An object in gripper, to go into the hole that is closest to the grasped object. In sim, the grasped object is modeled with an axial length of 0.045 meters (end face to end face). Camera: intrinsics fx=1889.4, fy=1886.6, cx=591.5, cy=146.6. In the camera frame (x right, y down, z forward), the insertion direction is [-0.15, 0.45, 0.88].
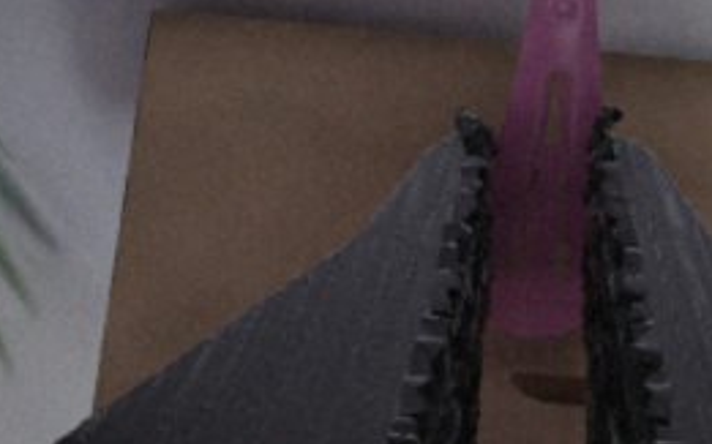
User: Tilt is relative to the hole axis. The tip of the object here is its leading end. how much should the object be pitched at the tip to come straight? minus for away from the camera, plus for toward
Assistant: -18°

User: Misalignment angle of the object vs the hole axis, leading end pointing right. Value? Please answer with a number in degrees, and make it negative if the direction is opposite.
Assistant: 10

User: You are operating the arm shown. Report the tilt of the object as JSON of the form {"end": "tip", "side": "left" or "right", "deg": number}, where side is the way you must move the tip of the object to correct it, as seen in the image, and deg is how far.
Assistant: {"end": "tip", "side": "left", "deg": 10}

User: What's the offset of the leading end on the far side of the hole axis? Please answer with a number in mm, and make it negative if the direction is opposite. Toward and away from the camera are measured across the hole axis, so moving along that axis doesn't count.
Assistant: 1

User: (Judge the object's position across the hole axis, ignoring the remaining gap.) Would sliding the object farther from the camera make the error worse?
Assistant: Yes

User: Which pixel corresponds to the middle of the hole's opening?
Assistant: (576, 391)

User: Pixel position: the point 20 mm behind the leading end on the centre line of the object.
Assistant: (545, 195)

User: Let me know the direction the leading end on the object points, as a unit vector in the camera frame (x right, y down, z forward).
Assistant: [-0.09, 0.73, 0.68]

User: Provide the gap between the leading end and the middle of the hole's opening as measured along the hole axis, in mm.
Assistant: 6

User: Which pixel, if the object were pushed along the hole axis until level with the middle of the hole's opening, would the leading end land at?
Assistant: (525, 357)

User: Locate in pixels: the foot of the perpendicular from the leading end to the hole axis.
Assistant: (584, 371)

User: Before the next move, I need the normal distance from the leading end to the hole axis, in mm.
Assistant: 6
